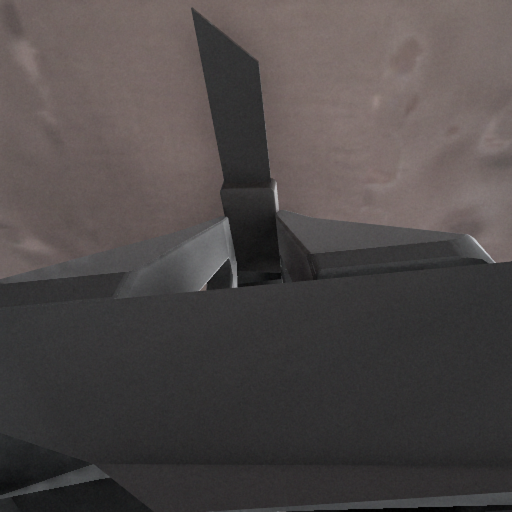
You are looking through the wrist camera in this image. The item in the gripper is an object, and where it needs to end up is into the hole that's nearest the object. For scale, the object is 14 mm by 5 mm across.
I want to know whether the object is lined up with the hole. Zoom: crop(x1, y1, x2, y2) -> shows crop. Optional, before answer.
crop(140, 130, 370, 360)
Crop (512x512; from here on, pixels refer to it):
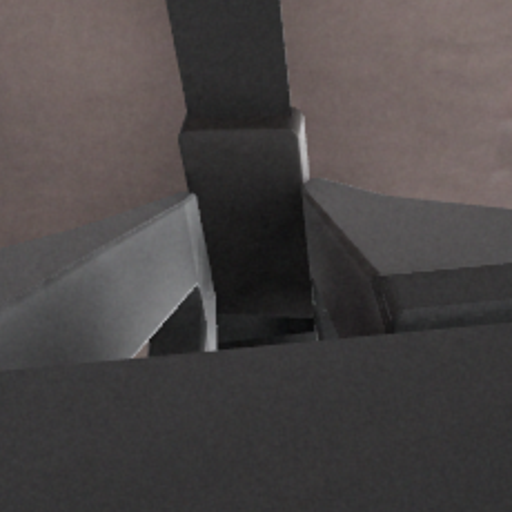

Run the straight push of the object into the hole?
No. Turn the object 11° counterclockwise, as seen from its tail end. Then push it straight in.

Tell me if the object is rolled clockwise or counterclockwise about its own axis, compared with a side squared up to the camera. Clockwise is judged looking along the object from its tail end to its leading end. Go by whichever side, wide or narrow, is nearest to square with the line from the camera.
clockwise

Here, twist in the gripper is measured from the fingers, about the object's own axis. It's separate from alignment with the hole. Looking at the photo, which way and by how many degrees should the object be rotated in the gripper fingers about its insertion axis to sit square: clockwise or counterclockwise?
counterclockwise, 9°

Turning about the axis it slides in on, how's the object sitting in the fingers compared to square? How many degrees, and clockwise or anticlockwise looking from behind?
9 degrees clockwise
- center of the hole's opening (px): [269, 309]
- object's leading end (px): [267, 305]
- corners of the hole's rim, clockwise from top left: [197, 291], [336, 276], [345, 328], [198, 345]
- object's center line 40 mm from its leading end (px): [227, 38]
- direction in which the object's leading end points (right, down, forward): [0.11, 0.73, 0.67]
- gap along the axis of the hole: 1.3 mm
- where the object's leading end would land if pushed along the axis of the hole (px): [268, 312]
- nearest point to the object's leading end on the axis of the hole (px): [268, 302]
